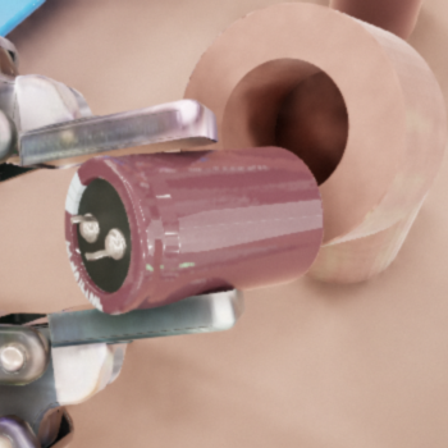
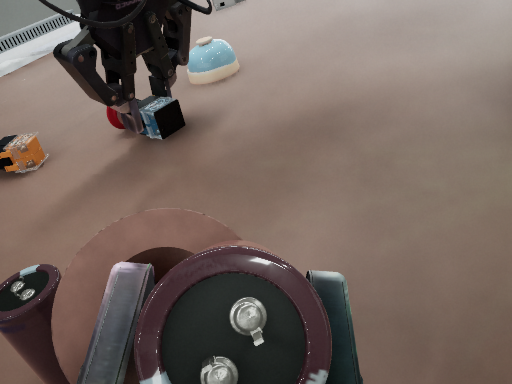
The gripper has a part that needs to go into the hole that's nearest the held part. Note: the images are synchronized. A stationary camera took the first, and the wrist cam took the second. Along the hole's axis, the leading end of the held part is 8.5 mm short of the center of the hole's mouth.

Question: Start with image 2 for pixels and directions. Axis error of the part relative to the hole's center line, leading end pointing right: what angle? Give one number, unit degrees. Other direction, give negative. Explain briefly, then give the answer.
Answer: Leading end at (236, 300)
30 mm back along its center line: (235, 325)
If it were straight, that would be at (241, 261)
The difference has a component of 5.3 px left
At about 5.31 px/mm, that's 5.3 / 5.31 = 1.0 mm
Its tail end leans asin(1.0 / 30) = 2° that way, so its leading end points right
So: 2
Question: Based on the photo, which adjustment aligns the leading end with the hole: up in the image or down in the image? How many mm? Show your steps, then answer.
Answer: Leading end at (236, 300), hole at (162, 303)
Gap along the axis ≈ 8.5 mm
Pushed straight in, it lands at (235, 308)
Its miss has a component of 3.8 px down in the image
Scale that way ≈ 3.77 px/mm
Offset = 3.8 / 3.77 = 1.0 mm
So: up, 1.0 mm
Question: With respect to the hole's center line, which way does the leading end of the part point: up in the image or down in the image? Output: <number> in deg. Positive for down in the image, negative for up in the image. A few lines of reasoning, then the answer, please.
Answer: Leading end at (236, 300)
30 mm back along its center line: (235, 325)
If it were straight, that would be at (241, 261)
The difference has a component of 60.8 px down in the image
At about 5.26 px/mm, that's 60.8 / 5.26 = 11.6 mm
Its tail end leans asin(11.6 / 30) = 23° that way, so its leading end points up in the image
So: -23
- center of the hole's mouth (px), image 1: (282, 128)
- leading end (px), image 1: (277, 215)
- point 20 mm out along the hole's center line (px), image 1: (241, 125)
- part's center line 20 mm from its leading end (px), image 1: (205, 223)
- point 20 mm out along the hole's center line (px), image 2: (152, 282)
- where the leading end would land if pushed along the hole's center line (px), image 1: (293, 212)
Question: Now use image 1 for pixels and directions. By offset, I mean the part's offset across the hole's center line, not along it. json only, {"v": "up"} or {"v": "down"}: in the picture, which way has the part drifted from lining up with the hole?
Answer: {"v": "down"}
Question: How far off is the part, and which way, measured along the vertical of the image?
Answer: 19.4 mm toward the bottom
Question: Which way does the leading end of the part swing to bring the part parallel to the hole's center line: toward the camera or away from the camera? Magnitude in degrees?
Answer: away, 23 deg
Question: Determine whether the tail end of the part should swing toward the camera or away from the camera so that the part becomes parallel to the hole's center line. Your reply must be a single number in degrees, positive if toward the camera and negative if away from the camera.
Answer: 23
